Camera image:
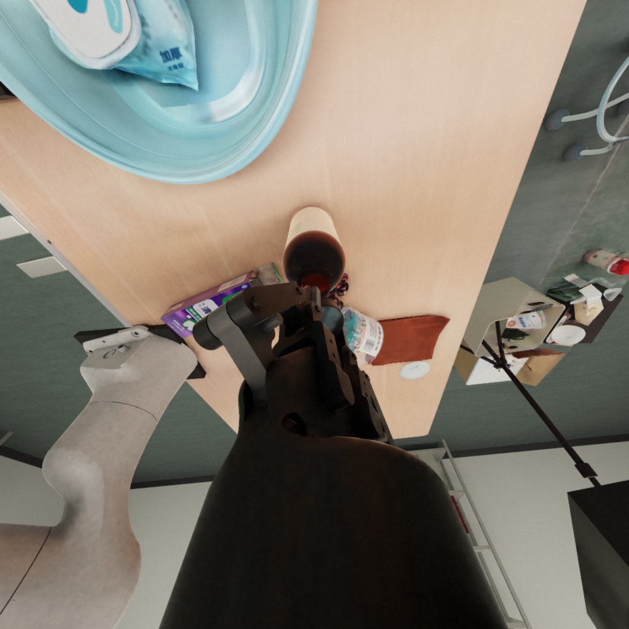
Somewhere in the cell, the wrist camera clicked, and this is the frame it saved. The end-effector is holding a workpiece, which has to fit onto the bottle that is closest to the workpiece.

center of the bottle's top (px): (315, 282)
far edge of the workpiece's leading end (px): (322, 330)
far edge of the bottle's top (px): (316, 297)
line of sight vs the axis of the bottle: 30°
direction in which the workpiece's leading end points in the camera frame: [-0.13, -0.42, 0.90]
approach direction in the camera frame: [-0.03, -0.62, 0.78]
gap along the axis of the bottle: 30.6 mm
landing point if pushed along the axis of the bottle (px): (319, 293)
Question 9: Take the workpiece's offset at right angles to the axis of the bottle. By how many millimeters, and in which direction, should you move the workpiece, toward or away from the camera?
12.0 mm toward the camera
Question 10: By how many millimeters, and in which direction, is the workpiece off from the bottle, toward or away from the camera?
12.0 mm away from the camera
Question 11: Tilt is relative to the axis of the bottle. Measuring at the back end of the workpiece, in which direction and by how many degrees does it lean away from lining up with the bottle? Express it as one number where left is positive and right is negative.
-7°
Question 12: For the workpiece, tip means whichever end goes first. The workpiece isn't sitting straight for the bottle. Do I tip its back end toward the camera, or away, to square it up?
Away
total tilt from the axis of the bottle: 15°
